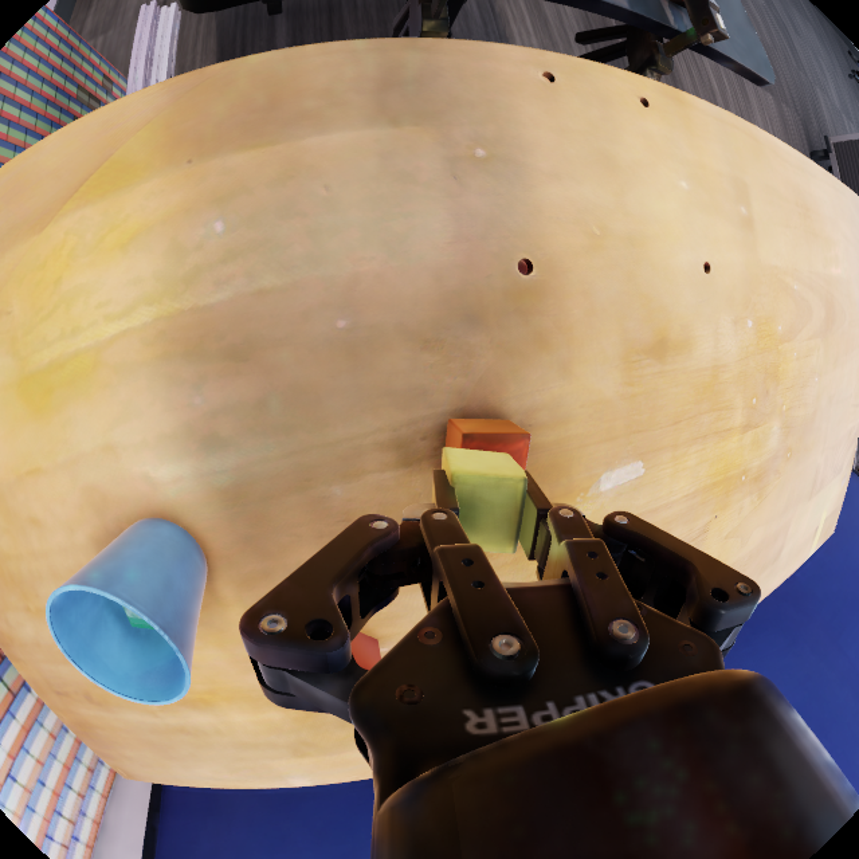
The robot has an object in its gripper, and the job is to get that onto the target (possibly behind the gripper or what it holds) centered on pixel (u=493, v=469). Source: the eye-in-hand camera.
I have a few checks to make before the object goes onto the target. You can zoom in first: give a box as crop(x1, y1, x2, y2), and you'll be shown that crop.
crop(320, 350, 550, 580)
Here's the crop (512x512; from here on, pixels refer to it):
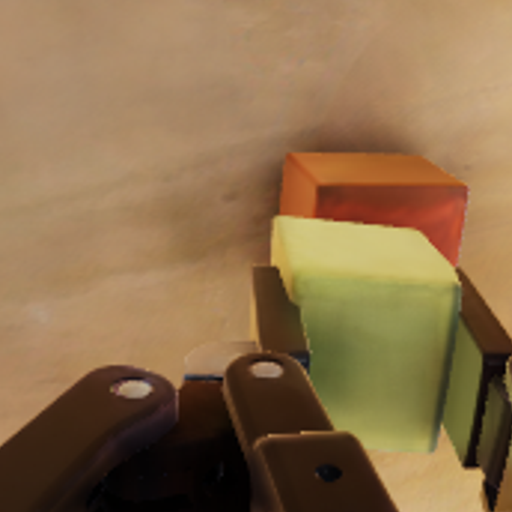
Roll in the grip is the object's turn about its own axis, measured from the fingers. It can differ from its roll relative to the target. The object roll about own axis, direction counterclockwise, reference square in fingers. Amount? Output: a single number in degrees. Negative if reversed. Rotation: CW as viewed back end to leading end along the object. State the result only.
-0.2
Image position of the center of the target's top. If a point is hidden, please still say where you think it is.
[386, 265]
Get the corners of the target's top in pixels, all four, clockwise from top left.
[315, 183], [472, 185], [448, 336], [299, 344]
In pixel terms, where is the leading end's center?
[341, 298]
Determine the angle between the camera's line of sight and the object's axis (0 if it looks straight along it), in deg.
24.9°
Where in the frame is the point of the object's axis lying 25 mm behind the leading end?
[349, 357]
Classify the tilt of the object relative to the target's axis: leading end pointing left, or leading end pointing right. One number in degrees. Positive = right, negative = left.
15.3
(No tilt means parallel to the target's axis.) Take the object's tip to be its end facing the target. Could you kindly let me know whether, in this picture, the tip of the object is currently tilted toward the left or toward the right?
The tip is tilted toward the right.
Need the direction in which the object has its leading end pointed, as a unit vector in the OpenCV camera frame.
[0.04, -0.29, 0.96]
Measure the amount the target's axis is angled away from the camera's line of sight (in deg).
30.9°
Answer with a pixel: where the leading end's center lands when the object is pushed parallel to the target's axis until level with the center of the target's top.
[317, 268]
